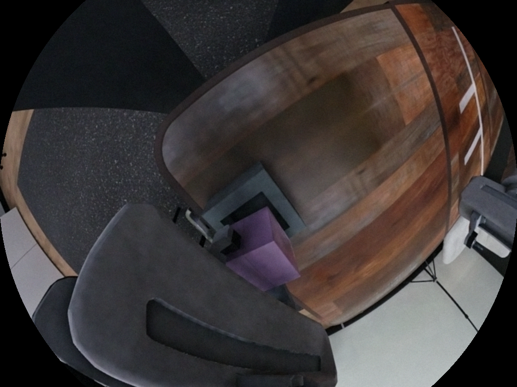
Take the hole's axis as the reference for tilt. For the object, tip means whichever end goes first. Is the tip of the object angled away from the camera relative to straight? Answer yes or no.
no
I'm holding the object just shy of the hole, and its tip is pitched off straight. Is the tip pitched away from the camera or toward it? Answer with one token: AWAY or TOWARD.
TOWARD
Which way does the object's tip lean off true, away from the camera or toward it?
Toward
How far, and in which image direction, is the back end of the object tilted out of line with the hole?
3° to the left
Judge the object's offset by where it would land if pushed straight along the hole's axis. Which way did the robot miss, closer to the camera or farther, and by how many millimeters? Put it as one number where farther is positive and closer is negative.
+9.9 mm
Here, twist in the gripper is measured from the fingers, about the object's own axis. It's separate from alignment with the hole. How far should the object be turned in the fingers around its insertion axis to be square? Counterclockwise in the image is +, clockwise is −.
8°
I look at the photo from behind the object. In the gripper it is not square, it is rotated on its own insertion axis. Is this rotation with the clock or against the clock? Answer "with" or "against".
with
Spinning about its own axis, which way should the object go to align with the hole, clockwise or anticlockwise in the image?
It should go anticlockwise.
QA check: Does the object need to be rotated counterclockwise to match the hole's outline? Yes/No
Yes
